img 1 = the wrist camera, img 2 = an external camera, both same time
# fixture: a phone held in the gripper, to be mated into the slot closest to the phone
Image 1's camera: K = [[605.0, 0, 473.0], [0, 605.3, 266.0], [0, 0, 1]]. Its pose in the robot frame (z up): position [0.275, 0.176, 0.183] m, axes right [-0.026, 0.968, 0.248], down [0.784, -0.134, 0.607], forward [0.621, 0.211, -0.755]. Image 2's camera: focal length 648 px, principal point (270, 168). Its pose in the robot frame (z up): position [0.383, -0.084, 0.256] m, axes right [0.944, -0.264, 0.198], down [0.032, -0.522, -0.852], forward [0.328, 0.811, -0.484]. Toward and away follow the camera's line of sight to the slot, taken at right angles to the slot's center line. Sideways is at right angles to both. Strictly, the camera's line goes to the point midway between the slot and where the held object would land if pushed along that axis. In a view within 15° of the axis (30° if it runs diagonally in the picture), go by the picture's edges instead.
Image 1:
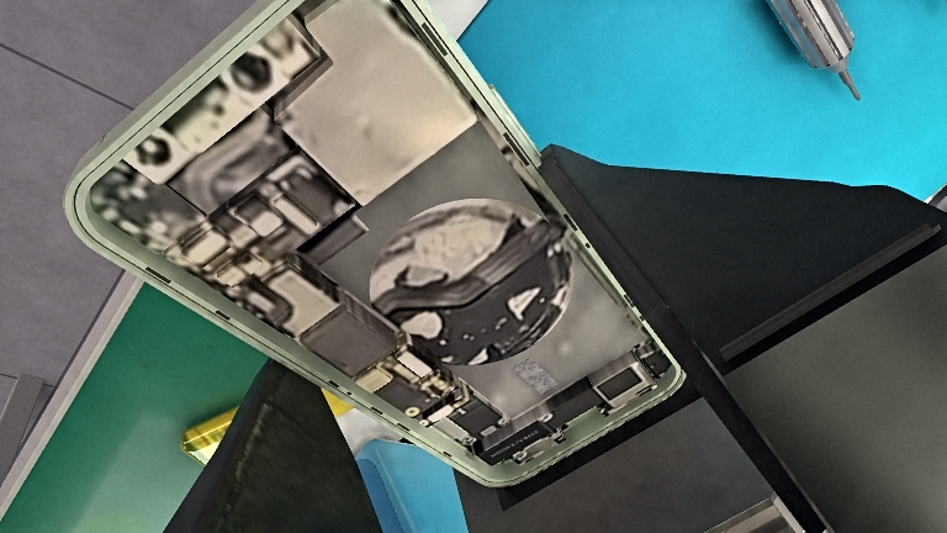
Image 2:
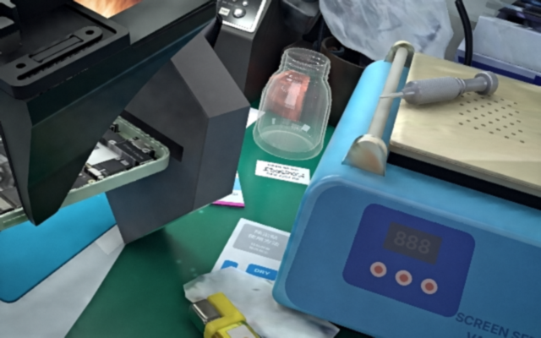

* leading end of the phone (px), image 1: (589, 431)
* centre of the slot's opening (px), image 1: (596, 440)
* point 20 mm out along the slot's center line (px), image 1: (568, 413)
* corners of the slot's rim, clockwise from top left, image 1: (494, 484), (693, 367), (711, 391), (502, 511)
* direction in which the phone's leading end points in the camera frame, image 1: [0.54, 0.55, 0.63]
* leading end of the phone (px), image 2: (134, 131)
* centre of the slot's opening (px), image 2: (138, 126)
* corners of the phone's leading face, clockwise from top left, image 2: (102, 103), (171, 149), (169, 160), (101, 115)
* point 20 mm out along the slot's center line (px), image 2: (109, 134)
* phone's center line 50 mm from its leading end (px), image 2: (59, 153)
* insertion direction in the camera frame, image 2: [0.63, -0.27, 0.73]
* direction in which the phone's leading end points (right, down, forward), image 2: [0.61, -0.27, 0.74]
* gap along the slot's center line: 2 mm
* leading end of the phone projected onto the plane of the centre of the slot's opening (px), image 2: (138, 130)
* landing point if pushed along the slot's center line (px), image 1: (592, 434)

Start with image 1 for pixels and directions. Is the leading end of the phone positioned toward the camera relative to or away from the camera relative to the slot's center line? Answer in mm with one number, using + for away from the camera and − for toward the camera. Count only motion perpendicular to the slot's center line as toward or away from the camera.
2

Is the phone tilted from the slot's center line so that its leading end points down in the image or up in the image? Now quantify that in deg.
up, 1 deg

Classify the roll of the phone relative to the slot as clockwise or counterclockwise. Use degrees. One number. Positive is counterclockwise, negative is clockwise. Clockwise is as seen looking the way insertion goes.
-1

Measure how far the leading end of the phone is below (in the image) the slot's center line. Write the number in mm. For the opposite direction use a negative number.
-1

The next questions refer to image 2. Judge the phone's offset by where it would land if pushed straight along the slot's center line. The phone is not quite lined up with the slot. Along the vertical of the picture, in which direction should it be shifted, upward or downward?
Upward

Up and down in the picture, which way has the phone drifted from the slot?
Down
